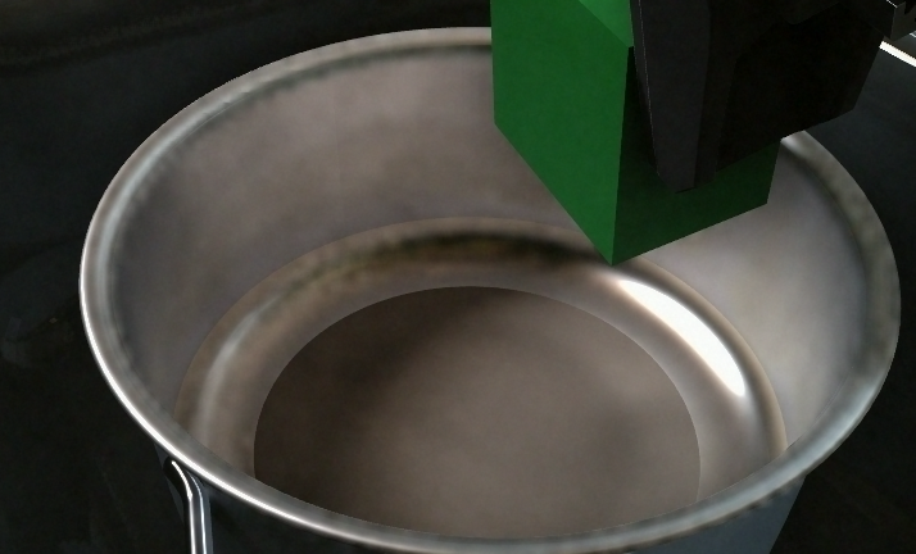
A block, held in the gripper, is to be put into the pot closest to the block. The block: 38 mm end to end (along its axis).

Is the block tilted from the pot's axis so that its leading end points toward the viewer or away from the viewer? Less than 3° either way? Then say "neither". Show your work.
If it were straight, the block would be seen about 55° from end-on
It's seen about 49° from end-on
Its top leans 55 - 49 = 6° toward the viewer, so its leading end points away from the viewer
Answer: Away

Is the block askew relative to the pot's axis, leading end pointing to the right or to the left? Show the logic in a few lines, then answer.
Leading end at [623, 161]
20 mm back along its center line: [632, 56]
If it were straight, that would be at [640, 48]
The difference has a component of 8.1 px to the left
At about 7.06 px/mm, that's 8.1 / 7.06 = 1.1 mm
Its top leans asin(1.1 / 20) = 3° that way, so its leading end points to the right
Answer: Right

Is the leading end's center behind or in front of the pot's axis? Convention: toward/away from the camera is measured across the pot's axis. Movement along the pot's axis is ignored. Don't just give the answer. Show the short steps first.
Leading end at [623, 161], pot at [483, 218]
Gap along the axis ≈ 5.0 mm
Pushed straight in, it lands at [619, 187]
Its miss has a component of 42.9 px away from the viewer
Scale that way ≈ 3.88 px/mm
Offset = 42.9 / 3.88 = 11.1 mm
Answer: Behind

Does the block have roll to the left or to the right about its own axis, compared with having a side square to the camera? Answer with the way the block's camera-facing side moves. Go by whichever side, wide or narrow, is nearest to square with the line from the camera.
Right

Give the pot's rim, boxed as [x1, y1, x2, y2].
[100, 33, 876, 536]

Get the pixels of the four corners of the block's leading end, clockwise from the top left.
[494, 123], [633, 74], [766, 203], [611, 266]

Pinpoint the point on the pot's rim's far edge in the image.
[515, 34]

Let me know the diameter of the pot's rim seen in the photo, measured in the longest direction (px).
776 px

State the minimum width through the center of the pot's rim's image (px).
500 px

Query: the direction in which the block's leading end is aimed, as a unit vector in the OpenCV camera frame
[0.08, 0.67, 0.73]

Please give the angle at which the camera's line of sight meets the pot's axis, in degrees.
51°

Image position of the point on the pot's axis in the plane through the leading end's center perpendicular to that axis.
[484, 192]

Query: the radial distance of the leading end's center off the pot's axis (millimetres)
23.5 mm
